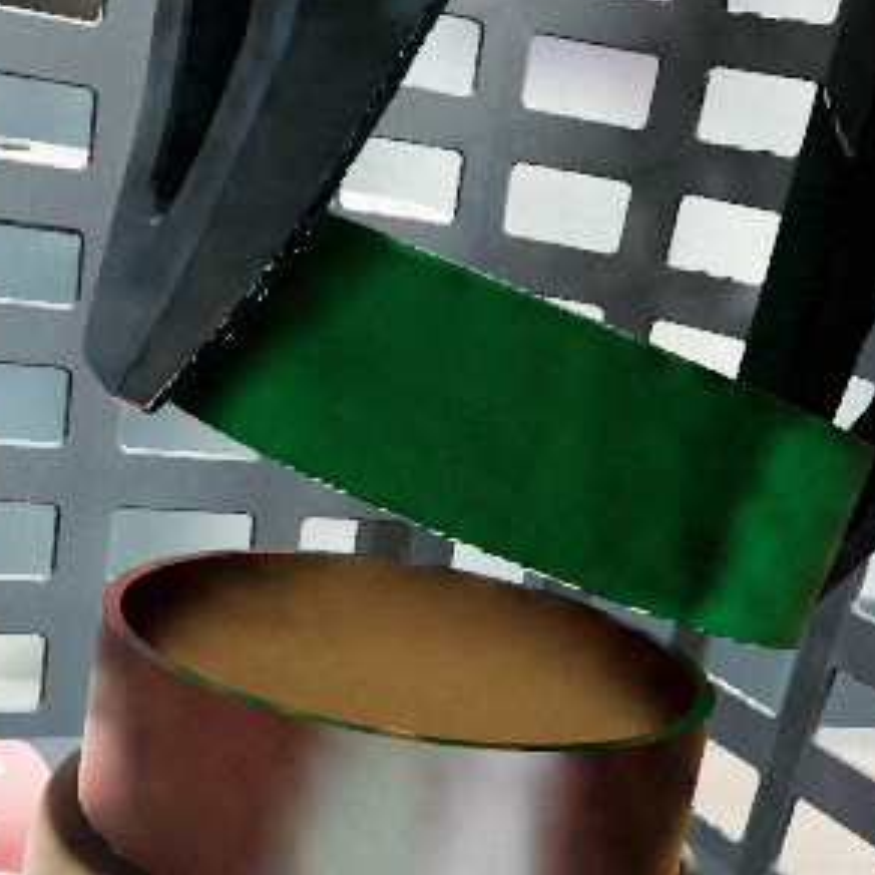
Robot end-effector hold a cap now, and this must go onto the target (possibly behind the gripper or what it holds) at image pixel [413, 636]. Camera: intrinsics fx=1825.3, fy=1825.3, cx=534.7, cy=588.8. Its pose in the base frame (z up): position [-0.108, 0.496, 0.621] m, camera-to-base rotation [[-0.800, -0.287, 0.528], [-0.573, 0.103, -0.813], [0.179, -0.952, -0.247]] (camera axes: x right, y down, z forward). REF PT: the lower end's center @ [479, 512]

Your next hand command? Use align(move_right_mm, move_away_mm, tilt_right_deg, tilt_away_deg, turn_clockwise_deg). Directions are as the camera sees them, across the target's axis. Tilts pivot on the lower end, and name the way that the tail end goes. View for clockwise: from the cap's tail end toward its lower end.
align(-4.2, -6.2, -12, -7, 0)
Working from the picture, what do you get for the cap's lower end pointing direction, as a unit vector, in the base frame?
[0.10, 0.22, -0.97]
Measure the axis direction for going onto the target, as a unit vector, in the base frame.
[0.00, 0.00, -1.00]
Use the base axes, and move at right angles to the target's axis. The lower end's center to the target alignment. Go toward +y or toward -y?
+y
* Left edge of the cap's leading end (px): [156, 380]
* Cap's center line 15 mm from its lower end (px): [537, 369]
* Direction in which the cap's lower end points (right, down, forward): [-0.38, 0.92, 0.11]
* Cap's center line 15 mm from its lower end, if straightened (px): [505, 361]
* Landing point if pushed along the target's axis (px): [458, 626]
